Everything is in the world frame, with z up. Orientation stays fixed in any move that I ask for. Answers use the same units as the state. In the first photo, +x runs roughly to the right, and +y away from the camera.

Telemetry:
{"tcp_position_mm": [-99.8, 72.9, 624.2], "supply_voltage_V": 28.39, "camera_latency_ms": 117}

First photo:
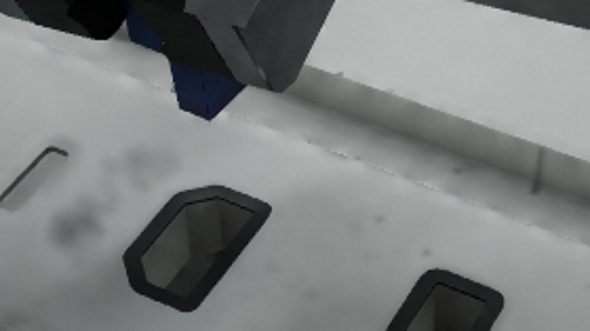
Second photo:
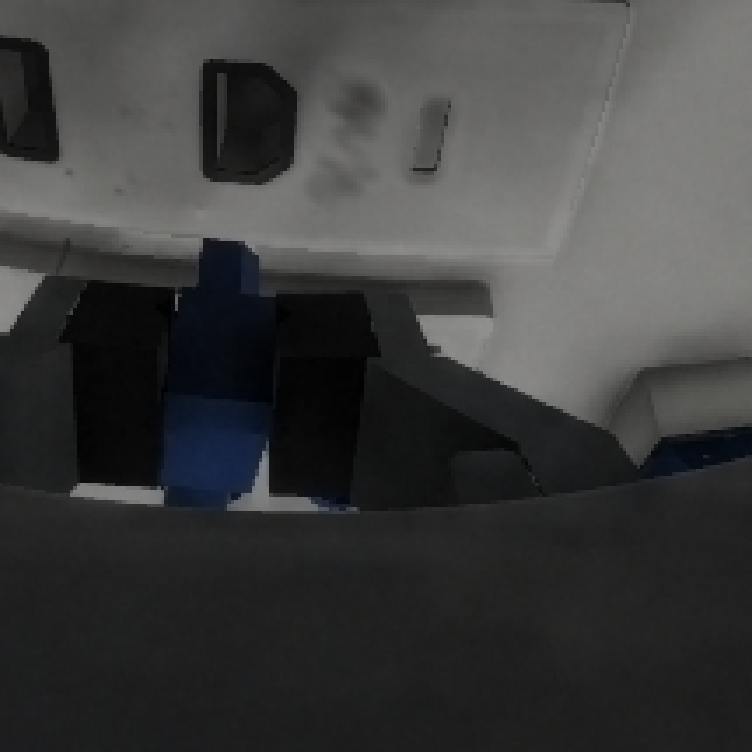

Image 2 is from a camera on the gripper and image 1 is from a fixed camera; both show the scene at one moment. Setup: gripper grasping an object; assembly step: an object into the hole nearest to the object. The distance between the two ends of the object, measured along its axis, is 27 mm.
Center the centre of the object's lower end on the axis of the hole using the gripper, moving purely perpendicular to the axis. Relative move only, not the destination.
[-6.3, -9.9, 0.0]

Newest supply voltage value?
28.39 V

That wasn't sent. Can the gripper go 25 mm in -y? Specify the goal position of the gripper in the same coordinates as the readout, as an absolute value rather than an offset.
[-99.8, 47.9, 624.2]
